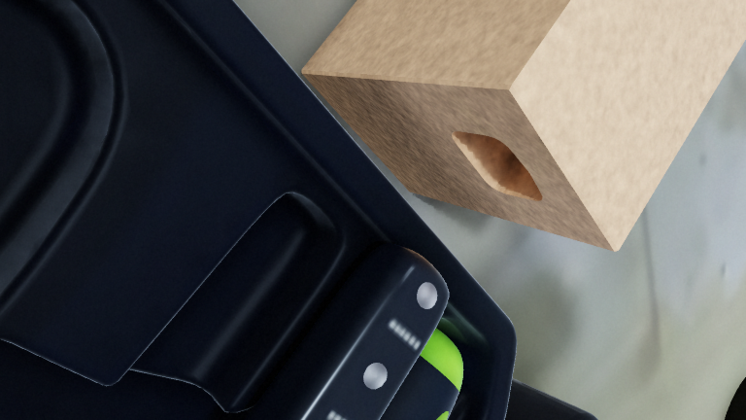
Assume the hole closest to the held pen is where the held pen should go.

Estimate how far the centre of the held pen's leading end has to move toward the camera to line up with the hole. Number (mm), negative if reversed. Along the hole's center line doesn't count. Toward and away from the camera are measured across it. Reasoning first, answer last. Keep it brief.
Leading end at (421, 259), hole at (498, 167)
Gap along the axis ≈ 20.1 mm
Pushed straight in, it lands at (485, 165)
Its miss has a component of 5.5 px away from the camera
Scale that way ≈ 2.21 px/mm
Offset = 5.5 / 2.21 = 2.5 mm
Final answer: +2.5

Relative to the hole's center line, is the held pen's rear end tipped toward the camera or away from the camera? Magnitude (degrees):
0°

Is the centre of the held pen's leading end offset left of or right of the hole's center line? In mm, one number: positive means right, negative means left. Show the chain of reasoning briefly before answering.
Leading end at (421, 259), hole at (498, 167)
Gap along the axis ≈ 20.1 mm
Pushed straight in, it lands at (485, 165)
Its miss has a component of 11.2 px left
Scale that way ≈ 5.89 px/mm
Offset = 11.2 / 5.89 = 1.9 mm
Final answer: -1.9

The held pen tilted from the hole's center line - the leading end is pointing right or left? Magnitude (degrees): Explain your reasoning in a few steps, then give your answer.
Leading end at (421, 259)
20 mm back along its center line: (353, 361)
If it were straight, that would be at (352, 361)
The difference has a component of 1.3 px right
At about 6.32 px/mm, that's 1.3 / 6.32 = 0.2 mm
Its rear end leans asin(0.2 / 20) = 1° that way, so its leading end points left
Final answer: 1° left

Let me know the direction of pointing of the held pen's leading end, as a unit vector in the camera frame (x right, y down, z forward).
[0.56, -0.80, 0.22]

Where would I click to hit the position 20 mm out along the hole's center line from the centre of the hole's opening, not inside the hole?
(433, 263)

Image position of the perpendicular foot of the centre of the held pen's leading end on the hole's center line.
(433, 263)
